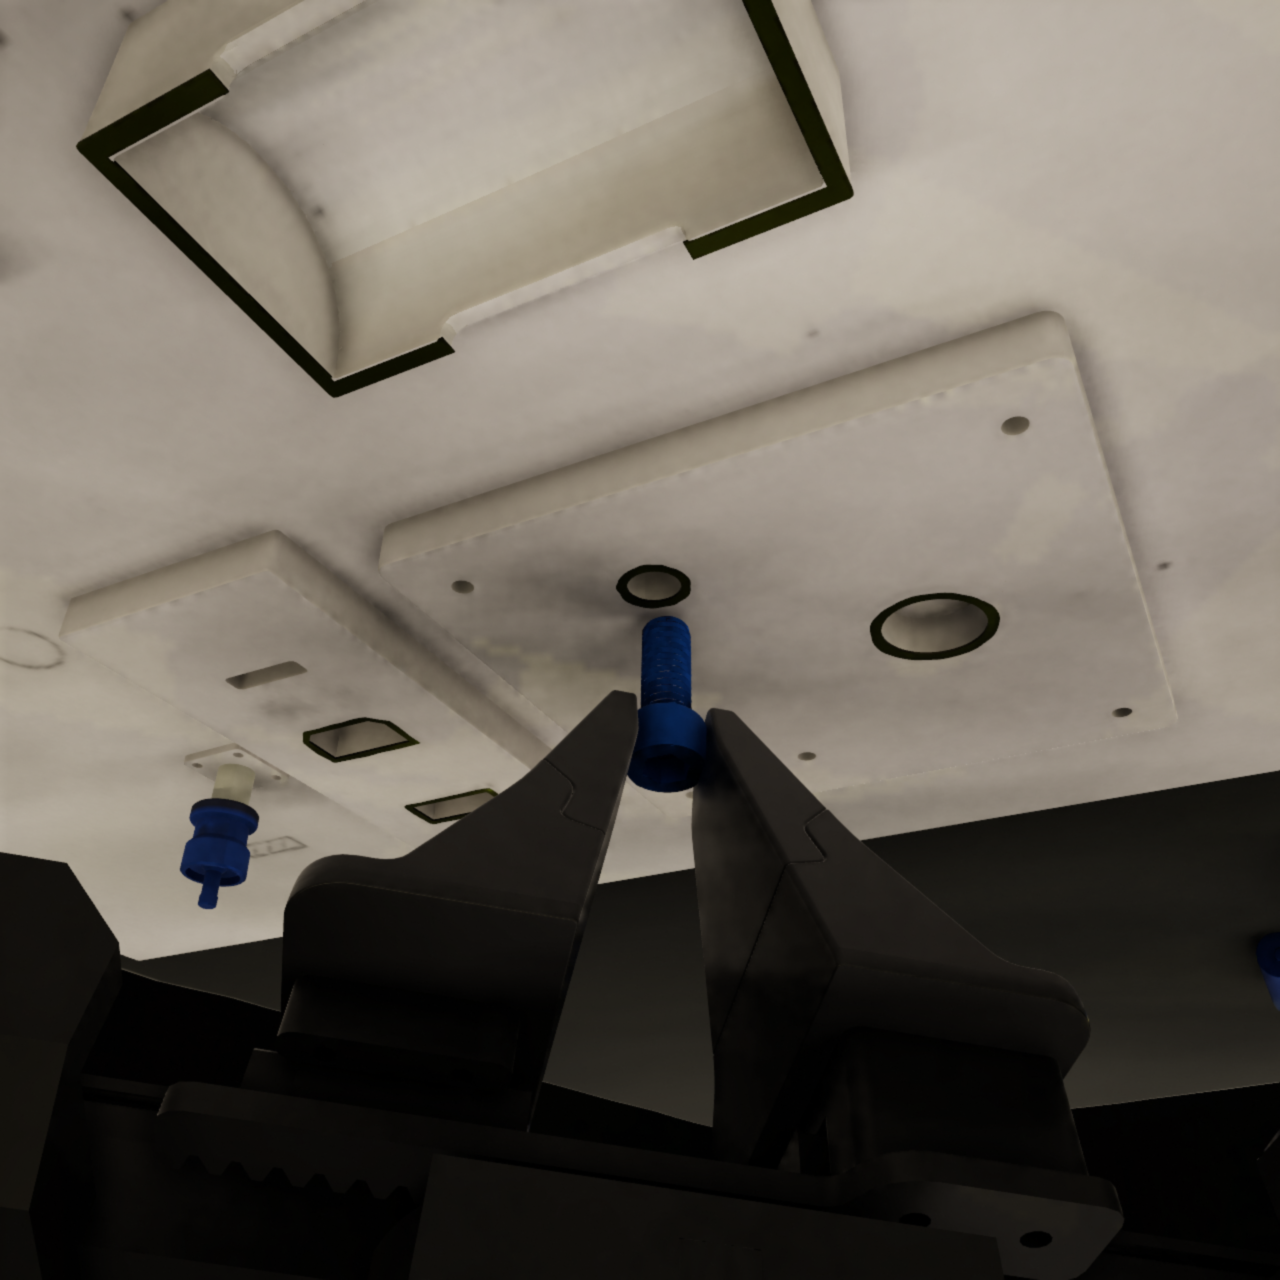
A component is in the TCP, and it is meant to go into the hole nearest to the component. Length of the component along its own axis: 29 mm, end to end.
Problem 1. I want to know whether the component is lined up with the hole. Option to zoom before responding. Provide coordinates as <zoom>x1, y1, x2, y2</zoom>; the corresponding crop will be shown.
<zoom>510, 520, 820, 830</zoom>
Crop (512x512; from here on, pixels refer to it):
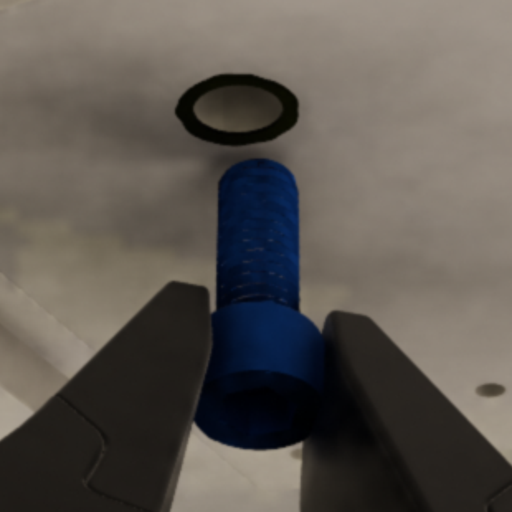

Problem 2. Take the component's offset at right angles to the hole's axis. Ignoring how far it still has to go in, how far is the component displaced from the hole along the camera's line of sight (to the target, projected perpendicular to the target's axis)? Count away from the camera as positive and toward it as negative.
+8.4 mm

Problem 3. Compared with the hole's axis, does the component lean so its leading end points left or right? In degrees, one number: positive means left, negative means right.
0

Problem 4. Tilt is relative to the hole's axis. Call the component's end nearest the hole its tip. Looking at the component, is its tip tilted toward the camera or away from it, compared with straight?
away

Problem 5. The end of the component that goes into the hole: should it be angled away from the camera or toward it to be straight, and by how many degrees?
Toward the camera, 11°

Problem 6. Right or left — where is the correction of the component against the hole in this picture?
Left

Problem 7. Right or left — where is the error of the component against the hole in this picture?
Right

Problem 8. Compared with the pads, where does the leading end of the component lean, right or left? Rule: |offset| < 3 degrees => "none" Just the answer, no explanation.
left

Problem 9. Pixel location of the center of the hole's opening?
(237, 110)

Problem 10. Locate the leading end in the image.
(258, 186)

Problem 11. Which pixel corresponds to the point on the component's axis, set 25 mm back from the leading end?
(257, 380)

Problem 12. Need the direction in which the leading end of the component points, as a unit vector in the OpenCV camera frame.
[0.02, -0.73, 0.68]

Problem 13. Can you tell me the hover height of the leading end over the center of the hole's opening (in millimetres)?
3.5 mm

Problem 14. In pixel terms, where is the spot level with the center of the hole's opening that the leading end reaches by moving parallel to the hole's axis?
(258, 157)
